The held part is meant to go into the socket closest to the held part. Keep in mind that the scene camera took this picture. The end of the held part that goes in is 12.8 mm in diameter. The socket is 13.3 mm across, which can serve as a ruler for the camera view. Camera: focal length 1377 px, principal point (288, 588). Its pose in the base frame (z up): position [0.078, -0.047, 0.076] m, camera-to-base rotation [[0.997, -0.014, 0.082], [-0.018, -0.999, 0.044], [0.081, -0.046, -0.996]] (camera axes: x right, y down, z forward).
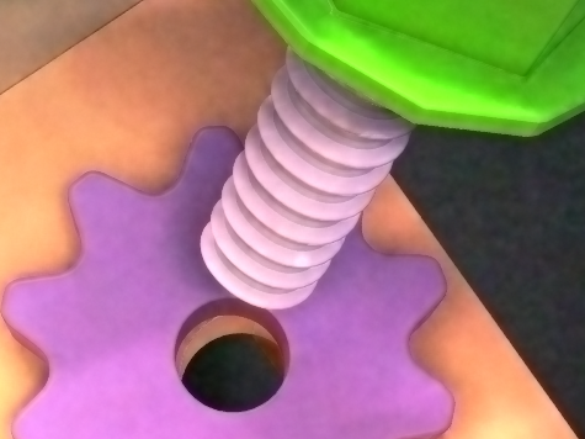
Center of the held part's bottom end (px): (248, 264)
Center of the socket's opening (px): (232, 354)
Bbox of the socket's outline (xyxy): [174, 297, 289, 412]
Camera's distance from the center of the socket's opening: 16.2 cm
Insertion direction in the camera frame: [-0.08, 0.05, 1.00]
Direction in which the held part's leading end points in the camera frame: [-0.31, 0.31, 0.90]
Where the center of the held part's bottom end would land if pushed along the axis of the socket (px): (239, 309)
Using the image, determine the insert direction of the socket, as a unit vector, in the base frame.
[0.00, 0.00, -1.00]
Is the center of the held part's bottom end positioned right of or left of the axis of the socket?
Right
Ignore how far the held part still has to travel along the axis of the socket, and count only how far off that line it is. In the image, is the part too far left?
No
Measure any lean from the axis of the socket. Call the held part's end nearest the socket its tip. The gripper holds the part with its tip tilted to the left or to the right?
The tip is tilted to the left.
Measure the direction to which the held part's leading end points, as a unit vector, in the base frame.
[-0.24, -0.27, -0.93]
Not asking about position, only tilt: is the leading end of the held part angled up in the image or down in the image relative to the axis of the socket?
Down
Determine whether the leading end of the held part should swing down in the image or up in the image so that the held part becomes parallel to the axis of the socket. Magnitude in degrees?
Up, 15.7°
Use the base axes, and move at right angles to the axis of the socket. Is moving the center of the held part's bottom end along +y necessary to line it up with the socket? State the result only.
No
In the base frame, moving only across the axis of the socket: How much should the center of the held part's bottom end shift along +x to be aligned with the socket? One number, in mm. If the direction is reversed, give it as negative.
-0.9
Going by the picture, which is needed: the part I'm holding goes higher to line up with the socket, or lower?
lower
